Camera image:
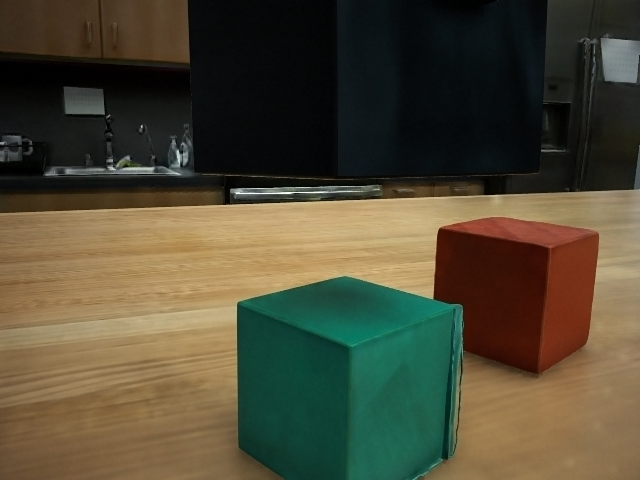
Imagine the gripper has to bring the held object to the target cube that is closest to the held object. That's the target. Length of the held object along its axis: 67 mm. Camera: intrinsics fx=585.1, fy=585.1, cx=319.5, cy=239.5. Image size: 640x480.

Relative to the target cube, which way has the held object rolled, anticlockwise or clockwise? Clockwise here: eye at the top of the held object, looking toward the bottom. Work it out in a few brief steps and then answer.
Across its bottom, its midline runs from (250,177) to (443,172)
Matched to the target cube, that would run from (262,177) to (431,172)
So it's rolled about 8° clockwise
Answer: clockwise
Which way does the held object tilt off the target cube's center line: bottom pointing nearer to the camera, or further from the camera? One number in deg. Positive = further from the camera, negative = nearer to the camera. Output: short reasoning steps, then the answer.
If it were straight, the held object would be seen about 85° from end-on
It's seen about 89° from end-on
Its top leans 89 - 85 = 4° further from the camera, so its bottom points nearer to the camera
Answer: -4
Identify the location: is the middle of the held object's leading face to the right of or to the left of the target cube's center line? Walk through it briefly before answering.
Bottom at (358,174), target cube at (349,302)
Gap along the axis ≈ 35.5 mm
Pushed straight on, it lands at (354,301)
Its miss has a component of 5.6 px to the right
Scale that way ≈ 3.59 px/mm
Offset = 5.6 / 3.59 = 1.6 mm
Answer: right
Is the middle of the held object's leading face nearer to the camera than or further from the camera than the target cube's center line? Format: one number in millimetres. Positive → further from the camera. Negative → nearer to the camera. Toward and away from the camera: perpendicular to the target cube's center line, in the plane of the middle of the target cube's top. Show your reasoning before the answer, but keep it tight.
Bottom at (358,174), target cube at (349,302)
Gap along the axis ≈ 35.5 mm
Pushed straight on, it lands at (354,301)
Its miss has a component of 2.0 px further from the camera
Scale that way ≈ 1.08 px/mm
Offset = 2.0 / 1.08 = 1.9 mm
Answer: 1.9
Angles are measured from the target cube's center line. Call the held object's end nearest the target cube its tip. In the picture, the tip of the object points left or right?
right
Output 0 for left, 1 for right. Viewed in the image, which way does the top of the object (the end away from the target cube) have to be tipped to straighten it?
1
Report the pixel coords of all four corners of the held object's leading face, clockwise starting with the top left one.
(193,174), (372,170), (541,174), (334,180)
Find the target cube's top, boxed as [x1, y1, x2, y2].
[234, 273, 463, 346]
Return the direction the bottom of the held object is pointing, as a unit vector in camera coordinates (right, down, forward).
[0.01, 0.99, 0.14]
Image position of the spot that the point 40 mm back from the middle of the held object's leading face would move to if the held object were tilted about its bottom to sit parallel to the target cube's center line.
(364,16)
